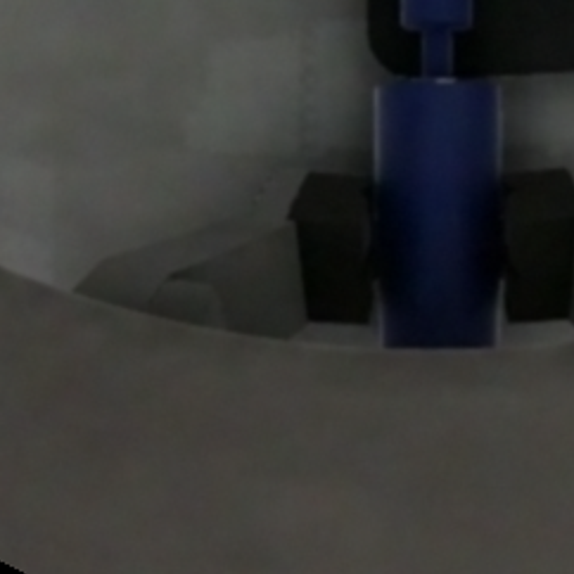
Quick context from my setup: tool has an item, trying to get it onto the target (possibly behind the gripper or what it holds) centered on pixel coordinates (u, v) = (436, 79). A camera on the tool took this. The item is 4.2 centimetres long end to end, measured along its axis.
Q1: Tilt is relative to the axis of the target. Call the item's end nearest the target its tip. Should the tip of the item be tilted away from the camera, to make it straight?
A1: No

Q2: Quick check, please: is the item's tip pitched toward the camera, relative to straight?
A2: No
